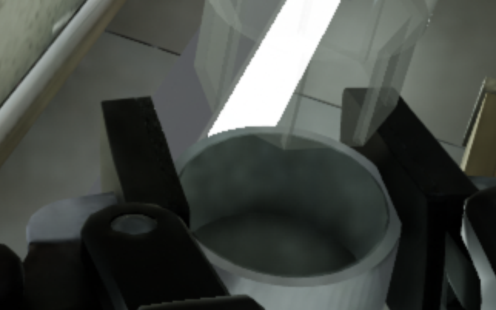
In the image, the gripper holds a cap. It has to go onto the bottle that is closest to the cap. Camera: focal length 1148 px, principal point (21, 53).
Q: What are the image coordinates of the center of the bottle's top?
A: (293, 85)
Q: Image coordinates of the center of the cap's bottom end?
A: (280, 199)
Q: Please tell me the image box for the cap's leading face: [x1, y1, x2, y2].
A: [162, 124, 402, 287]
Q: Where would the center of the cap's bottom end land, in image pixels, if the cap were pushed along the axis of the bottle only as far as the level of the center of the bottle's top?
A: (302, 114)
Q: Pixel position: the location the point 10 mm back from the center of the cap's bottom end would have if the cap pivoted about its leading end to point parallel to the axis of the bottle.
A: (267, 253)
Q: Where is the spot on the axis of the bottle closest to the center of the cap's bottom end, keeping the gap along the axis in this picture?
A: (272, 169)
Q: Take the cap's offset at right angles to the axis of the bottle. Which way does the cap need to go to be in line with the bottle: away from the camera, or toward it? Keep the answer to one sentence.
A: It needs to go away from the camera.
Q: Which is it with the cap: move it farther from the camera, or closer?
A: Move it farther from the camera, 5.3 mm.
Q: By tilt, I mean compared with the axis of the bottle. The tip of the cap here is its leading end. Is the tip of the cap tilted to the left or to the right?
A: The tip is tilted to the left.
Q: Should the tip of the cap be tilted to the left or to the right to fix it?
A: The tip should be tilted to the right.
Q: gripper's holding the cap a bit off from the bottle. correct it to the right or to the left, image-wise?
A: to the left
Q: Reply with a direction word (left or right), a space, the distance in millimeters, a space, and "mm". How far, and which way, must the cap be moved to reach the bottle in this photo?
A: left 1.9 mm
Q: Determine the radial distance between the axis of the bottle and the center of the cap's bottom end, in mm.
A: 5.6
